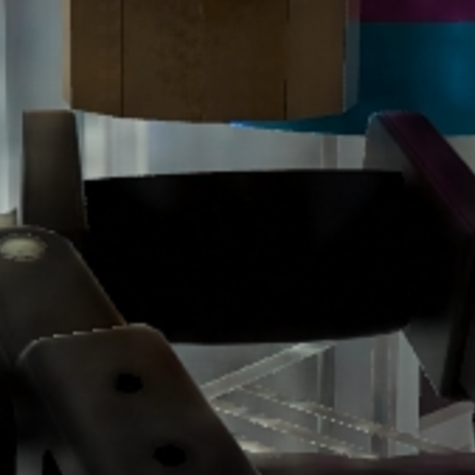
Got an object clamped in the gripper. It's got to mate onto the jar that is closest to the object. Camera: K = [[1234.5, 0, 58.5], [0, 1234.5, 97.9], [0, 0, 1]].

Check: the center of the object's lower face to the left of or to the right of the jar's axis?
right
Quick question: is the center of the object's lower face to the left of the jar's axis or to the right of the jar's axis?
right
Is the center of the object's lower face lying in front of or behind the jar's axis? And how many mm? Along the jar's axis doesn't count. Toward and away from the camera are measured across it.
Can't tell exactly from this view: somewhere between 5.0 mm in front and 6.0 mm behind. I'd look again from closer, or from another side.
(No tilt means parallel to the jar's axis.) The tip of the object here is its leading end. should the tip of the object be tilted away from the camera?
no
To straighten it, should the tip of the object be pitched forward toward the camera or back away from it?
The tip should be pitched forward toward the camera.
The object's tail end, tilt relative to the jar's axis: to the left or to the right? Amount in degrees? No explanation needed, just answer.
right, 3°
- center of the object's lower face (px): (231,178)
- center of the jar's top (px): (209,101)
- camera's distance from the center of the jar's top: 16.2 cm
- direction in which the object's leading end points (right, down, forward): [-0.03, -0.99, 0.11]
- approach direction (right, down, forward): [-0.01, -0.99, -0.15]
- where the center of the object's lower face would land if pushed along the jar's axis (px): (232,102)
